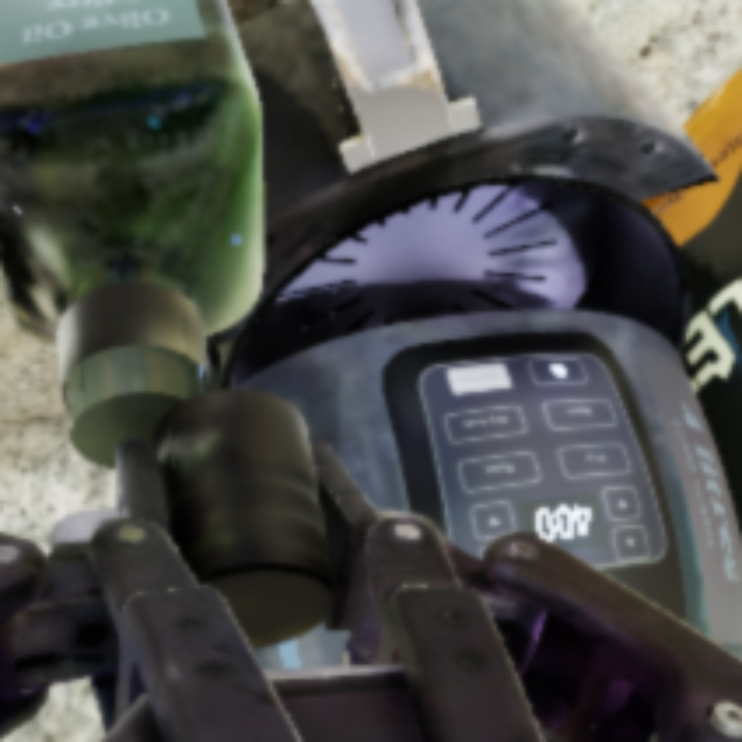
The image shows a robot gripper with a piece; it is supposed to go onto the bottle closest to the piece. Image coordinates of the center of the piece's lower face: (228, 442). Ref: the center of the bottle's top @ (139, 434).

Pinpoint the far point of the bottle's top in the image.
(146, 470)
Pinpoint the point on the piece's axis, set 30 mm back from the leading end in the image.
(245, 576)
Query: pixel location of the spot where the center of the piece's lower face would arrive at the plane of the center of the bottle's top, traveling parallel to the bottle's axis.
(225, 423)
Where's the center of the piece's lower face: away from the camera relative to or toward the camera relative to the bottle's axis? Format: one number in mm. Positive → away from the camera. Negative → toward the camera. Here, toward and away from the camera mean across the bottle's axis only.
-0.6
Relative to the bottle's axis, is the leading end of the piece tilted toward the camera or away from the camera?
Away
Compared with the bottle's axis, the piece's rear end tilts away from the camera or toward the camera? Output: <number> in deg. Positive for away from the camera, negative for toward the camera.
-5
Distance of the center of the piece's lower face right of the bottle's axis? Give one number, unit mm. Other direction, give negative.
+17.2
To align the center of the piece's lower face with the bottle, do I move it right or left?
Left
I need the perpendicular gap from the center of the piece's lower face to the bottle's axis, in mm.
17.2 mm
